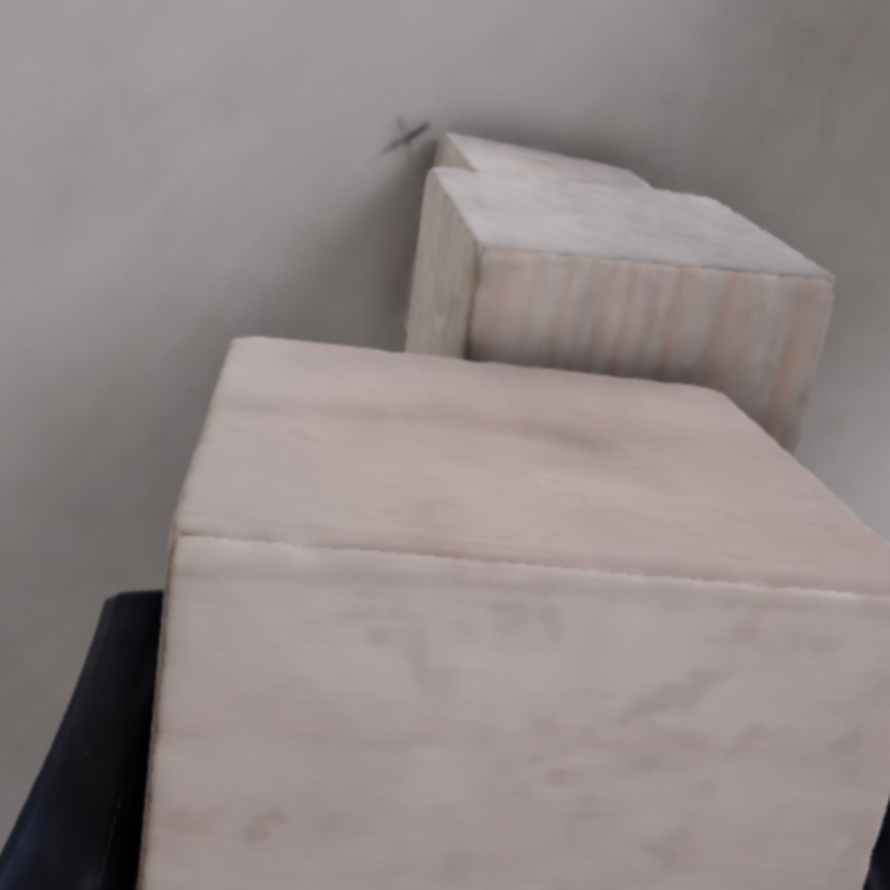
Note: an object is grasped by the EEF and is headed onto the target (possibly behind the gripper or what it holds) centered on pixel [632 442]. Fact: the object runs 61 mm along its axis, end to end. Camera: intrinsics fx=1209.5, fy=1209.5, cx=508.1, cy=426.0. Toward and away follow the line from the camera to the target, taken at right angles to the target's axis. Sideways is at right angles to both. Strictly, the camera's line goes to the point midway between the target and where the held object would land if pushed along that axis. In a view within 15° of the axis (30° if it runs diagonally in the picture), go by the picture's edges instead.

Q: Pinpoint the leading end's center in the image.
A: (448, 584)

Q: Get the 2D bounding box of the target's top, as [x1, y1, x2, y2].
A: [429, 243, 844, 607]

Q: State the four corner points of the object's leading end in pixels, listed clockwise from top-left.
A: (228, 328), (719, 387), (631, 798), (187, 774)

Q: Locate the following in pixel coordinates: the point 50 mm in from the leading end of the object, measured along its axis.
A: (501, 822)

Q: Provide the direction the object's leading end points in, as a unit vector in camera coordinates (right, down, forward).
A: [-0.14, -0.30, 0.94]

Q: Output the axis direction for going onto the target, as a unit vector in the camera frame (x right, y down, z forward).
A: [-0.19, -0.39, 0.90]

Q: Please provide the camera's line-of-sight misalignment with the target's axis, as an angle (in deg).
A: 29 degrees

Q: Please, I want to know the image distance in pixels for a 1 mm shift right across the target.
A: 7.5

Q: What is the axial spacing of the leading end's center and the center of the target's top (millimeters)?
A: 6.8 mm

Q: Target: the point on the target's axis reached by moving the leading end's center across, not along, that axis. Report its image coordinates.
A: (647, 463)

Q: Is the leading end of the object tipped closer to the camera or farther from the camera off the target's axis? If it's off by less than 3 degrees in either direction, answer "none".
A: Farther

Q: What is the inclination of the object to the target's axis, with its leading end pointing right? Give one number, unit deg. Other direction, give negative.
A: 0

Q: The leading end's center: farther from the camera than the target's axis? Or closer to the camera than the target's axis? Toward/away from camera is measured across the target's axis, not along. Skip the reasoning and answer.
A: Farther

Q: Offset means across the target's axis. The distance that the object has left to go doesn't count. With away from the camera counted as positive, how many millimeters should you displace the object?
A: -3.5 mm

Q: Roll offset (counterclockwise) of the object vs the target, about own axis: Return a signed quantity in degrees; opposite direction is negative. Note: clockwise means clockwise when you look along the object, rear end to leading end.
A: -2
